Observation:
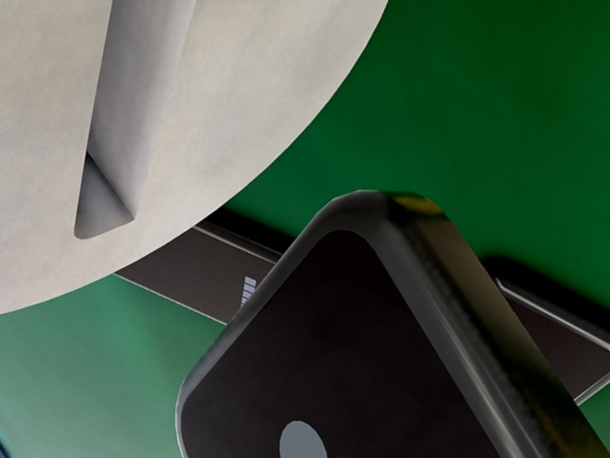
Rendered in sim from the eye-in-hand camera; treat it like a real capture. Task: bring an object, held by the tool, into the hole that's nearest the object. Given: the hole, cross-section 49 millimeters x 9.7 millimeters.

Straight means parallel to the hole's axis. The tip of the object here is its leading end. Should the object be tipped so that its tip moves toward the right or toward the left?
Its tip should move toward the left.
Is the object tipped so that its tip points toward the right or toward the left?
Its tip points toward the right.
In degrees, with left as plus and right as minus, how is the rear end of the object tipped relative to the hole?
+8°
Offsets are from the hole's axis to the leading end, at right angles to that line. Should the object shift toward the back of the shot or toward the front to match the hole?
Toward the front
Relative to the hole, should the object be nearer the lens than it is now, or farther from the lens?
Nearer
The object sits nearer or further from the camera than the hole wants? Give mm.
Further, 11.0 mm.
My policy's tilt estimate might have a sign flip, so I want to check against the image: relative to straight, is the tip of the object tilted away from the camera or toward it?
The tip is tilted away from the camera.
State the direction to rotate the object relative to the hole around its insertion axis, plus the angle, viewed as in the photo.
counterclockwise, 14°
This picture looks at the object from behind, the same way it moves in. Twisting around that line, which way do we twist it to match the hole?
Counterclockwise.
